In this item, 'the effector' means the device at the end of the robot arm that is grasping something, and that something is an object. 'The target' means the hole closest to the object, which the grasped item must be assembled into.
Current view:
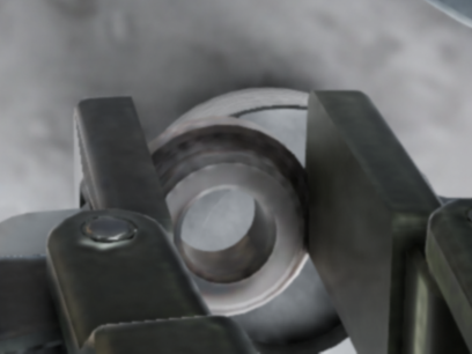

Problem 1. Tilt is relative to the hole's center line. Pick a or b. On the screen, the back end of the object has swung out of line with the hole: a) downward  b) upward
a
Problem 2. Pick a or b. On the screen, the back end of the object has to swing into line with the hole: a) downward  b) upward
b
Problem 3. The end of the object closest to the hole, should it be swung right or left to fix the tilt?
It should be swung right.
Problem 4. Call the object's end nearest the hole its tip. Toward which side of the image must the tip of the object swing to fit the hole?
Right
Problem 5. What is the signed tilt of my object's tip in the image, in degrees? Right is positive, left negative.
-5°
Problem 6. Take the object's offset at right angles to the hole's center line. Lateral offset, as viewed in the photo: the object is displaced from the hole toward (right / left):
Left
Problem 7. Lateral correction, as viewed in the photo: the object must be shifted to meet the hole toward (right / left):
Right
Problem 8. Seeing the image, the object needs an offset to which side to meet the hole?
The right
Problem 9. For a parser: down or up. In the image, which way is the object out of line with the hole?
up
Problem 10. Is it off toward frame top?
Yes
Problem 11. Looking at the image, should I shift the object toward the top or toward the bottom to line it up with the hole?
Shift it toward the bottom of the image.
